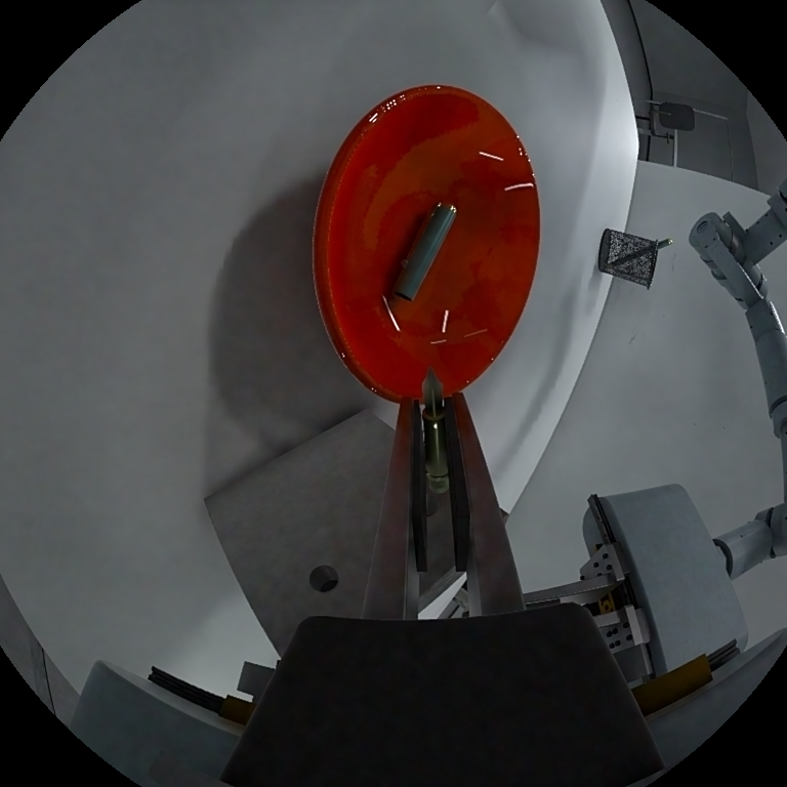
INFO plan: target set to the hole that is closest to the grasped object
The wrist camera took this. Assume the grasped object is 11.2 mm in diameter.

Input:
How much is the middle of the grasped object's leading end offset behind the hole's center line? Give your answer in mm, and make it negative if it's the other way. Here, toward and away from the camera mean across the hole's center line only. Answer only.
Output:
5
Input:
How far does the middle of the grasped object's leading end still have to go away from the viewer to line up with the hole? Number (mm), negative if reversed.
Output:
-5
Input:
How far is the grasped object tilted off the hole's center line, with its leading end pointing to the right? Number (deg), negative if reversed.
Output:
4.0
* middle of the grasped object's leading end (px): (439, 486)
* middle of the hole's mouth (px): (425, 505)
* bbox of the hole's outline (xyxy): [411, 494, 439, 516]
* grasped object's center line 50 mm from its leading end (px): (432, 390)
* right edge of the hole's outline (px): (439, 505)
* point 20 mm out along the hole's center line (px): (425, 477)
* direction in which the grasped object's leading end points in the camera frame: [0.14, 0.81, 0.57]
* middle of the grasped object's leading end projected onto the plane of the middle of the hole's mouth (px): (438, 496)
